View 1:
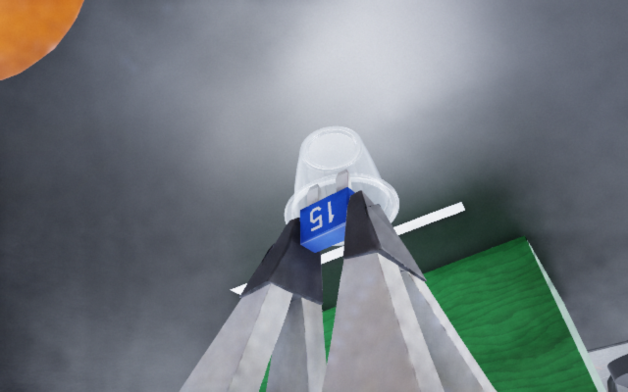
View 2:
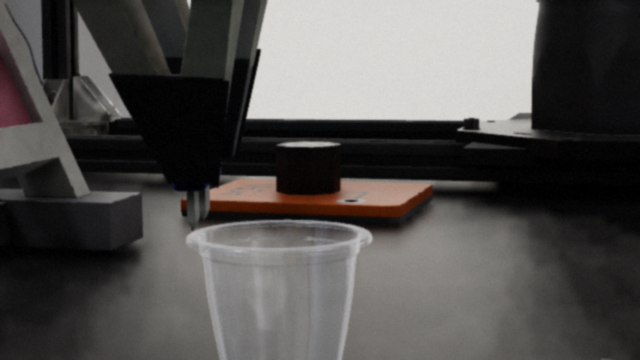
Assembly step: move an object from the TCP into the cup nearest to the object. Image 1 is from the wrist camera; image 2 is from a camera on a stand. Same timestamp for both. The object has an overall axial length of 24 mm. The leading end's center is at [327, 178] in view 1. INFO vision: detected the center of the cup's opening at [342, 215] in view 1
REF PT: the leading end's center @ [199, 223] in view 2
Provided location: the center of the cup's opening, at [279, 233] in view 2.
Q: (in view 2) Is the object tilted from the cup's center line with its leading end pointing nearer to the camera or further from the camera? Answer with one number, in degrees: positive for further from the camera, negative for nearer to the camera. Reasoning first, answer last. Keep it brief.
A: Leading end at [199, 223]
10 mm back along its center line: [197, 183]
If it were straight, that would be at [198, 183]
The difference has a component of 0.4 px nearer to the camera
At about 0.52 px/mm, that's 0.4 / 0.52 = 0.8 mm
Its back end leans asin(0.8 / 10) = 5° that way, so its leading end points further from the camera
Answer: 5

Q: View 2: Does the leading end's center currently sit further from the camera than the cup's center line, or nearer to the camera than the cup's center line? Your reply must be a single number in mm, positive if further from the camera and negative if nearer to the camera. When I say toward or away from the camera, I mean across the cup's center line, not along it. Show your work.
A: View 2: leading end at [199, 223], cup at [279, 233]
View 1: leading end at [327, 178], cup at [342, 215]
Let g be the gap along the axis, d the offset away from view 2's camera, and s the offset to the right in view 2
s ≈ -19.1 mm
In view 2 it looks 2.6 mm out along the axis: 0.99 g + 0.16 d + 0.01 s = 2.6
In view 1 it looks -2.8 mm across the axis (right is positive): 0.75 d + 0.66 s = -2.8
Solving: g = 0.7 mm, d = 13.1 mm
Answer: 13.1

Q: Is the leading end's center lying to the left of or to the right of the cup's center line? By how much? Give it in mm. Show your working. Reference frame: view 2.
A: Leading end at [199, 223], cup at [279, 233]
Gap along the axis ≈ 0.6 mm
Pushed straight in, it lands at [199, 226]
Its miss has a component of 79.8 px to the left
Scale that way ≈ 4.19 px/mm
Offset = 79.8 / 4.19 = 19.0 mm
Answer: 19.0 mm left
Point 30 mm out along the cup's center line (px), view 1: [354, 286]
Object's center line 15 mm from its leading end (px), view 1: [330, 215]
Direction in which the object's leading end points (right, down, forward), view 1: [-0.03, -0.80, 0.60]
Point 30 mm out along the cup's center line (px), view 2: [277, 105]
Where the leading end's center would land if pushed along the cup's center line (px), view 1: [327, 177]

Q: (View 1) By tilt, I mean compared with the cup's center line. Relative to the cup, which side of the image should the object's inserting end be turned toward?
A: Left
